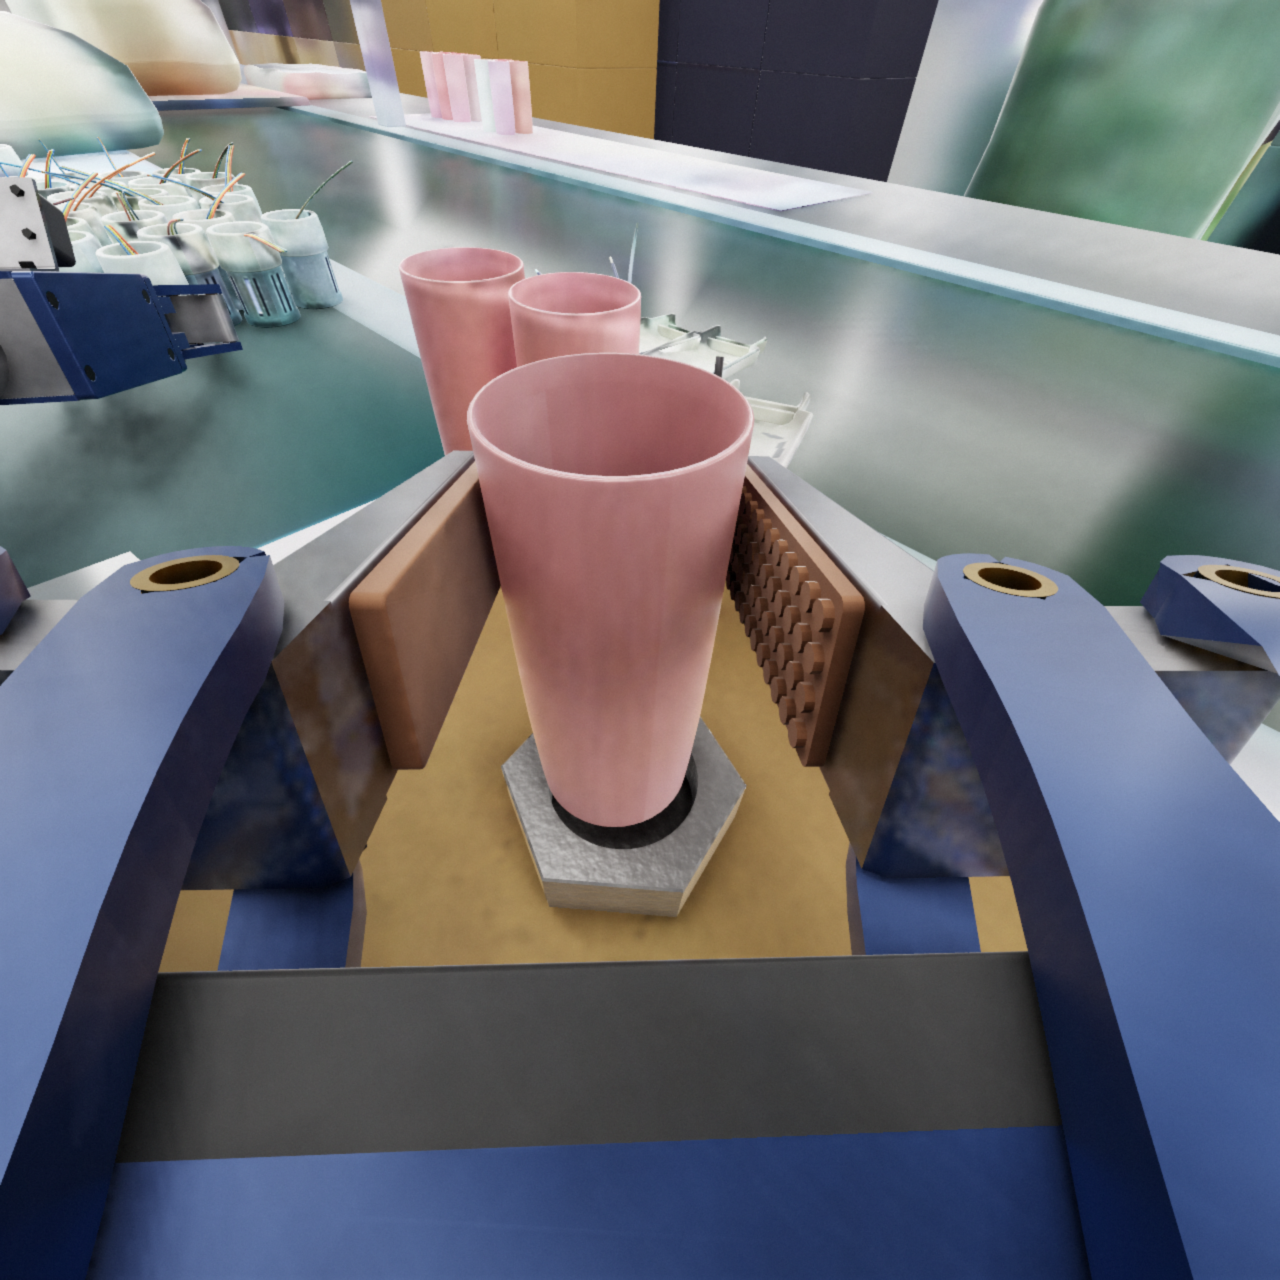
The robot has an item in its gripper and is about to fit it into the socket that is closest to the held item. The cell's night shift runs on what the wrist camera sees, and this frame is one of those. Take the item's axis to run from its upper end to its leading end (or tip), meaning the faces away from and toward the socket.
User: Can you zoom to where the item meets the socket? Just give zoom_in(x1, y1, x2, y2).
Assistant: zoom_in(300, 350, 990, 1040)
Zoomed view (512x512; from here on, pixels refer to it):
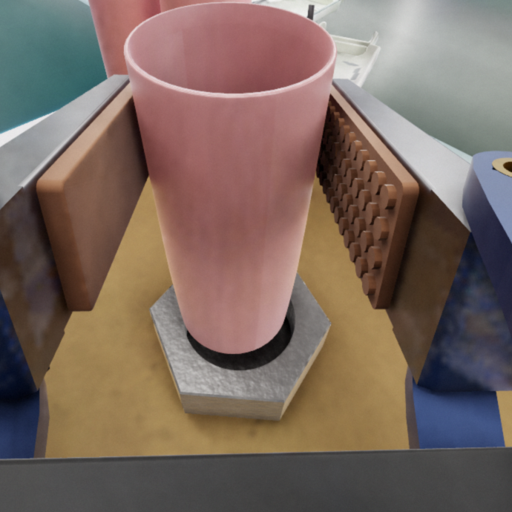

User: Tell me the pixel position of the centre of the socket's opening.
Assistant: (239, 315)

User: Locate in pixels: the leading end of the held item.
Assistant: (234, 305)

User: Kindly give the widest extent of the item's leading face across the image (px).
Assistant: 104 px

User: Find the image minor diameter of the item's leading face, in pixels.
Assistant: 91 px

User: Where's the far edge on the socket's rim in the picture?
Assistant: (240, 269)

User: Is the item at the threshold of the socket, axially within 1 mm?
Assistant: yes

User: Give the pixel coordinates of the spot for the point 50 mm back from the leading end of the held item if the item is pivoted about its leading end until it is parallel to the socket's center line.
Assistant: (234, 205)

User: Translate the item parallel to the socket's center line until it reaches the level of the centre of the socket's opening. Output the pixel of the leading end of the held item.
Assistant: (234, 306)

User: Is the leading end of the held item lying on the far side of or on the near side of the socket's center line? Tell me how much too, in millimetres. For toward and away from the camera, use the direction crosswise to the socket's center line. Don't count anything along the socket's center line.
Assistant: far side, 3.5 mm

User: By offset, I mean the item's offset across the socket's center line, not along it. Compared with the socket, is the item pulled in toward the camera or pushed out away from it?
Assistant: Pushed out

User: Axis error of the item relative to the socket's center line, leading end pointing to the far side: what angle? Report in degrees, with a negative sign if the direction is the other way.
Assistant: -1.1
